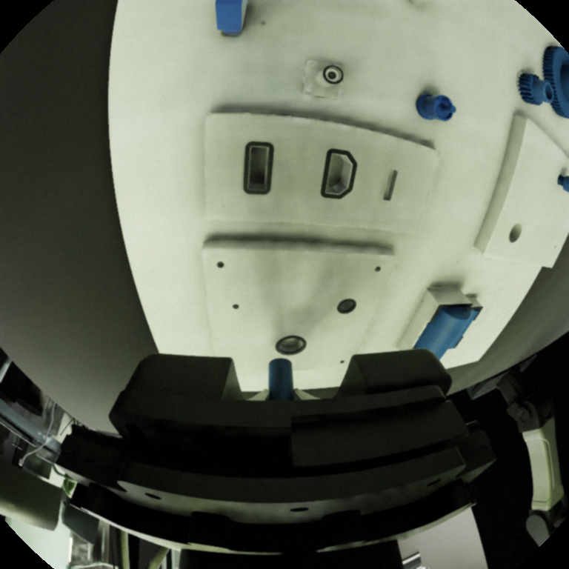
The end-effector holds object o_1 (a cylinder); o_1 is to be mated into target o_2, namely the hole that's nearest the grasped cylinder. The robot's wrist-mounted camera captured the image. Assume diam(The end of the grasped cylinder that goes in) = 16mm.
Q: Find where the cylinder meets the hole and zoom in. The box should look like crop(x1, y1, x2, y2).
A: crop(220, 330, 320, 430)
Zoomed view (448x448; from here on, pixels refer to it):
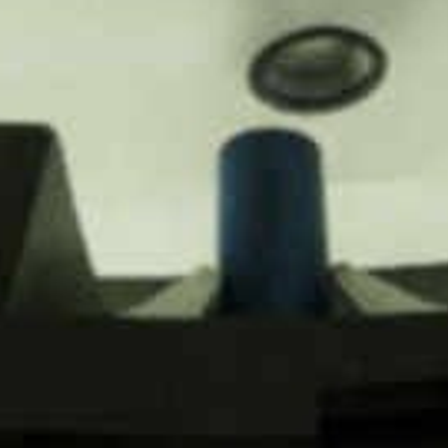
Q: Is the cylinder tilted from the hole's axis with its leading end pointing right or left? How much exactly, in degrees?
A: 4° right
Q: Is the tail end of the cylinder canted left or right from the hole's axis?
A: Left
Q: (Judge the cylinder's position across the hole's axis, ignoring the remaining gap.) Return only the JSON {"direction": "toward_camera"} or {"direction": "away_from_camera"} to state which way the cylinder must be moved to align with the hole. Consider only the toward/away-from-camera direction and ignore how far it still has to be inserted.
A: {"direction": "toward_camera"}
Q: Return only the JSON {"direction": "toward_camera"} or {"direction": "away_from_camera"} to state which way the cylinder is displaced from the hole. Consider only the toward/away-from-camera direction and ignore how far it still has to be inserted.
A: {"direction": "away_from_camera"}
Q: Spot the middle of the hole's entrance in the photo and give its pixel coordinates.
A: (317, 73)
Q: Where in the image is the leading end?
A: (269, 155)
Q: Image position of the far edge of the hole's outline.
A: (321, 105)
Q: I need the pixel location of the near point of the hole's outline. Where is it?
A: (314, 38)
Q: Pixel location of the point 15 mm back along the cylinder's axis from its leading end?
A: (272, 239)
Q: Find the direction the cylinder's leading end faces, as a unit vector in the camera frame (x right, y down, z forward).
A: [-0.03, -0.60, 0.80]
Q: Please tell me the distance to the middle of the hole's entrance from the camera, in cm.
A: 18.1 cm
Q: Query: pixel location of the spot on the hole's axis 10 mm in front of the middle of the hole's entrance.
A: (326, 123)
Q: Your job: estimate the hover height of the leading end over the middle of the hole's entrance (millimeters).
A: 13.7
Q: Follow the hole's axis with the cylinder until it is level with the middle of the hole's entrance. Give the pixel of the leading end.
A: (261, 85)
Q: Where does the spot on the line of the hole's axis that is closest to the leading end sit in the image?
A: (329, 142)
